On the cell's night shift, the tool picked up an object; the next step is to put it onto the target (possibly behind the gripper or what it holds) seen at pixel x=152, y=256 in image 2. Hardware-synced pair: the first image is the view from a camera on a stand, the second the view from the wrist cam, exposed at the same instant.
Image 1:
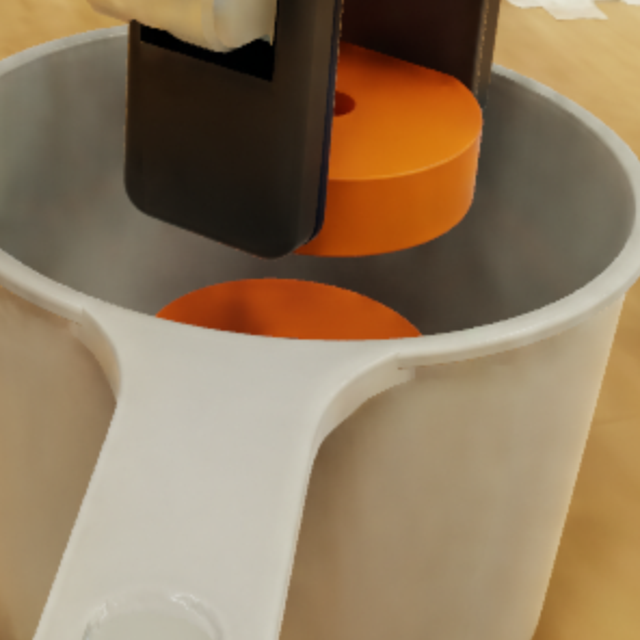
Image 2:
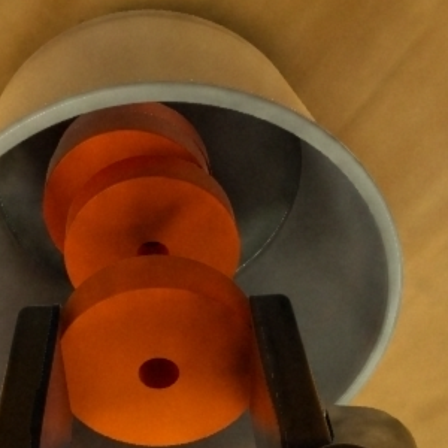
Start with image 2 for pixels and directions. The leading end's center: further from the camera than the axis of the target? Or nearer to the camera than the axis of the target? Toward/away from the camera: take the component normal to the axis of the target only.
further

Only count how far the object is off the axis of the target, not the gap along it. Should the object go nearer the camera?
Yes

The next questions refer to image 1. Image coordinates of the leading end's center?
(318, 178)

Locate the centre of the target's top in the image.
(288, 351)

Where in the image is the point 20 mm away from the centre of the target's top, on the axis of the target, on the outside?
(302, 207)

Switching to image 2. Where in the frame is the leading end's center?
(157, 337)

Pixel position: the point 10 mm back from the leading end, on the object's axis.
(158, 373)

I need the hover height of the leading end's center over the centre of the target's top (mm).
25

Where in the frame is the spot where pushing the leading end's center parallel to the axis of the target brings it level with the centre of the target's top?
(152, 264)

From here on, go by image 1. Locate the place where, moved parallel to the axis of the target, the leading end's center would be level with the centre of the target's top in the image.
(301, 357)
